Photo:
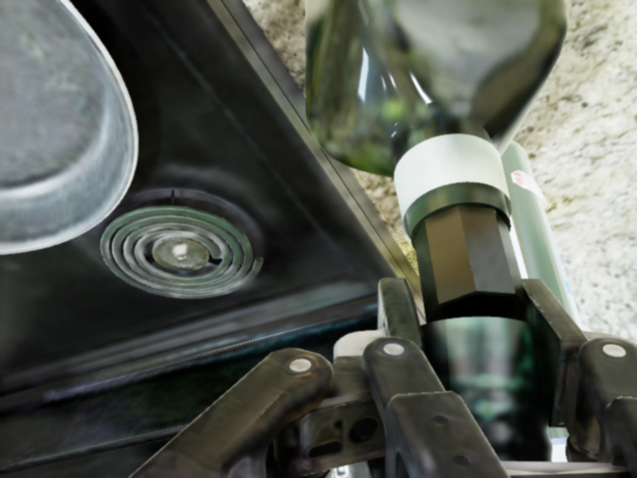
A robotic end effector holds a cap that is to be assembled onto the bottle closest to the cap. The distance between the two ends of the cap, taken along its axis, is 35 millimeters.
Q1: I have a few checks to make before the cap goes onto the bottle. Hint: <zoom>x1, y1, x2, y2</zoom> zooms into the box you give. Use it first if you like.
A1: <zoom>370, 250, 560, 440</zoom>
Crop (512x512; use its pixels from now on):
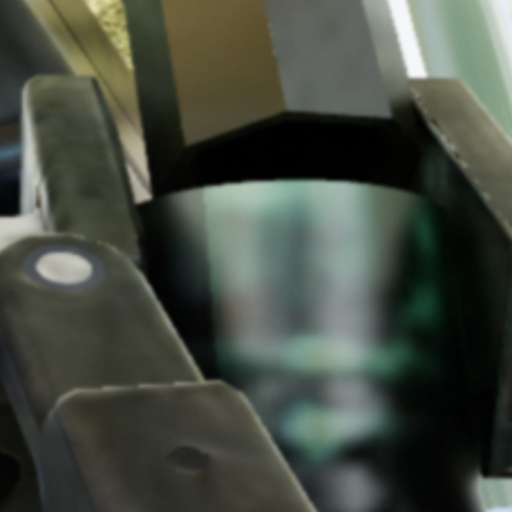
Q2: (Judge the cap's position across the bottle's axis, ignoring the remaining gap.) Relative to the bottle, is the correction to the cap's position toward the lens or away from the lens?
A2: Away from the lens
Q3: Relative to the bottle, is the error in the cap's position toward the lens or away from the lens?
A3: Toward the lens
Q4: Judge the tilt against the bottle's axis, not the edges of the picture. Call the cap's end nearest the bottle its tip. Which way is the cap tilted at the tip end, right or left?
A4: Right
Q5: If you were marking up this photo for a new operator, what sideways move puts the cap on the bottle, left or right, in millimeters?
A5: Right, 3 mm
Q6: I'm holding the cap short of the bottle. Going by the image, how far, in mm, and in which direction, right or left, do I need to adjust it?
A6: 3 mm, right
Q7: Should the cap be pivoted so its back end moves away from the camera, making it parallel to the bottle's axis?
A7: no
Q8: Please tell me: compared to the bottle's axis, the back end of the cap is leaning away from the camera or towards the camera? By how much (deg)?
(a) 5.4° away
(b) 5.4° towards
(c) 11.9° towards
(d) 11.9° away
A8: d
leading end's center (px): (270, 230)
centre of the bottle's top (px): (289, 182)
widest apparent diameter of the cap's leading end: 348 px
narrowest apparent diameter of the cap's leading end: 91 px
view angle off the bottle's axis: 61.3°
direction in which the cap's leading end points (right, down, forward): [0.02, -0.91, 0.41]
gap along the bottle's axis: 6 mm
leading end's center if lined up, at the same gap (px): (300, 236)
